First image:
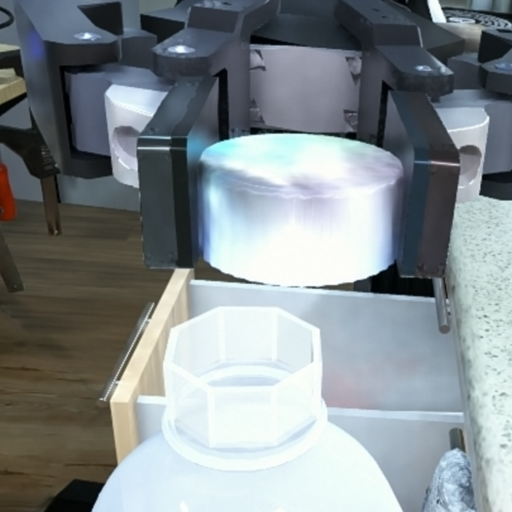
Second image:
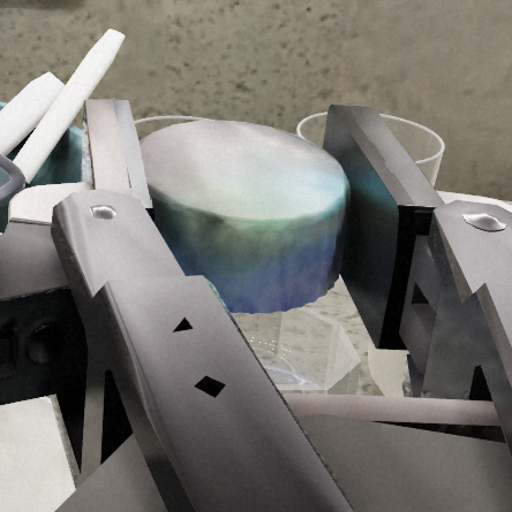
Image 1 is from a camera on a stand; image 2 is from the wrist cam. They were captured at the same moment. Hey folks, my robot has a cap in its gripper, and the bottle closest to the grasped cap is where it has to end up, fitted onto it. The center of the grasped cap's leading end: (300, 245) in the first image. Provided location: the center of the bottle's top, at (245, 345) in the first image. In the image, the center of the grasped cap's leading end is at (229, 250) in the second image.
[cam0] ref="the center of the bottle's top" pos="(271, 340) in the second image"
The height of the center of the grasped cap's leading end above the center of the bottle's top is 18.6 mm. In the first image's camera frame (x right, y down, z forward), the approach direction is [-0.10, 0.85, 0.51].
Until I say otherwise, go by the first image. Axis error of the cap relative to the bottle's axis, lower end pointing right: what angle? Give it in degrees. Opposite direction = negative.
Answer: 0

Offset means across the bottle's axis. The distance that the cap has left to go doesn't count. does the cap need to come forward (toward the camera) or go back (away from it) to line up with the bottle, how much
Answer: forward, 3 mm

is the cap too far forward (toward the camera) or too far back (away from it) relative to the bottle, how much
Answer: too far back, 3 mm

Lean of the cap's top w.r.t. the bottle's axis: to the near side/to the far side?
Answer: far side

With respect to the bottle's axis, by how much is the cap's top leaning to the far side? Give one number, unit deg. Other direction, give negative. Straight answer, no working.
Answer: 4

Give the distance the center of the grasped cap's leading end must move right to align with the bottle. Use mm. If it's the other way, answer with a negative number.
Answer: -9

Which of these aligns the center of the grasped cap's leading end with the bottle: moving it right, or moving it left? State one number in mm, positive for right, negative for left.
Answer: -9
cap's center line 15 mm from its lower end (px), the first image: (301, 158)
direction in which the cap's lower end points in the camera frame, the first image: [-0.08, 0.89, 0.45]
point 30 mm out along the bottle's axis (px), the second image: (290, 176)
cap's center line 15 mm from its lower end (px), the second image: (239, 166)
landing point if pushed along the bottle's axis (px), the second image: (219, 350)
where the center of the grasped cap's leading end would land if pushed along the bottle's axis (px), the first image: (298, 336)

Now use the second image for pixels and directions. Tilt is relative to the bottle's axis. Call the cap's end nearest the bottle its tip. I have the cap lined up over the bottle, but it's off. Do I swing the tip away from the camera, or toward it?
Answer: Toward the camera.

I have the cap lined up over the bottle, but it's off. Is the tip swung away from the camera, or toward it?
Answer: Away from the camera.
